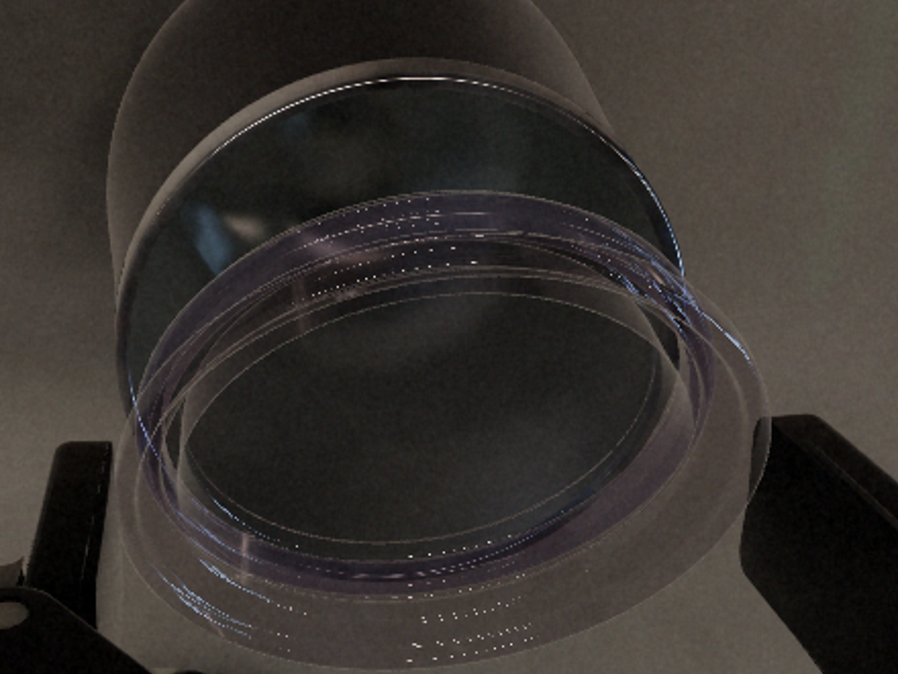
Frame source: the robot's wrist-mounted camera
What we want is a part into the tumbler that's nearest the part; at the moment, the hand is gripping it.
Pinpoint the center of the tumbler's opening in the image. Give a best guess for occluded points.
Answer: [397, 355]
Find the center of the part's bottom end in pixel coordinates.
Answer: [413, 399]
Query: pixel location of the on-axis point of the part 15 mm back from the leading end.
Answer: [432, 489]
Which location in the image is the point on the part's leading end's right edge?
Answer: [689, 333]
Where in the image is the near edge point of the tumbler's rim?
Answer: [322, 103]
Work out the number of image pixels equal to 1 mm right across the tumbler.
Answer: 7.3
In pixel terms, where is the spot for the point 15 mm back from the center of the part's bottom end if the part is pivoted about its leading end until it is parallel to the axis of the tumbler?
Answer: [431, 460]
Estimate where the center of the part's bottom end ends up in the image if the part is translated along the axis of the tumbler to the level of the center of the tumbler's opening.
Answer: [400, 356]
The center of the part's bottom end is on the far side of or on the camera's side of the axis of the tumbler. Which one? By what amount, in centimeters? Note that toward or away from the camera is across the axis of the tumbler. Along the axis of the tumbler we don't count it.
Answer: Far side, 0.03 cm
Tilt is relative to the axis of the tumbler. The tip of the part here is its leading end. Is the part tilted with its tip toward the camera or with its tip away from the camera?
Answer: It's tilted 18.2° with its tip toward the camera.
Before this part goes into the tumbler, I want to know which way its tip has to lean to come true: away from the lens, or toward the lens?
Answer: Away from the lens
